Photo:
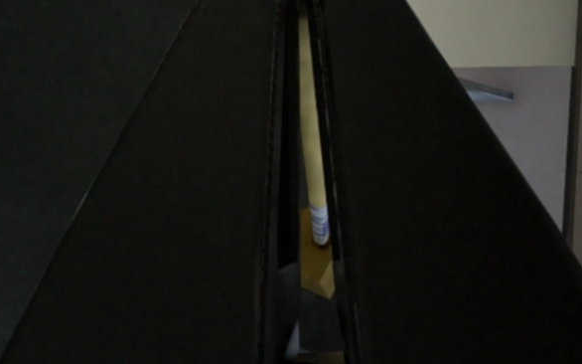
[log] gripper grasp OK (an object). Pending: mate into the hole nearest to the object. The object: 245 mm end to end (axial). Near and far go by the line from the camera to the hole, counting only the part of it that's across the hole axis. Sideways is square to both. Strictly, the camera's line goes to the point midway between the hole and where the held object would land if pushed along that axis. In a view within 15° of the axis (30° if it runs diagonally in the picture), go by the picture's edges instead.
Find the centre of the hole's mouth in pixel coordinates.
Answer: (321, 239)
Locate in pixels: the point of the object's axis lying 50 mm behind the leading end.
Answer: (319, 212)
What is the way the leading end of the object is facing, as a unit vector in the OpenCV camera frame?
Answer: [0.04, 0.48, 0.88]
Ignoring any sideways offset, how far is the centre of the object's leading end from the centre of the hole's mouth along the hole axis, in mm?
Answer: 2.6 mm
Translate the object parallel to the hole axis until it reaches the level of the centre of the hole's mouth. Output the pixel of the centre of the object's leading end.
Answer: (321, 238)
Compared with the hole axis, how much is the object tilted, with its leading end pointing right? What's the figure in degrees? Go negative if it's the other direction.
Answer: -4
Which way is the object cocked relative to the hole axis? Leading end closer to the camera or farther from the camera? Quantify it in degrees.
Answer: Farther, 6°
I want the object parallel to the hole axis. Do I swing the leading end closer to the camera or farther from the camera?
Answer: Closer
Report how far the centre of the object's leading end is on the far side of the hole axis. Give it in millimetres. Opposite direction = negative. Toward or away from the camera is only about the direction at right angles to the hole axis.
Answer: 0.3
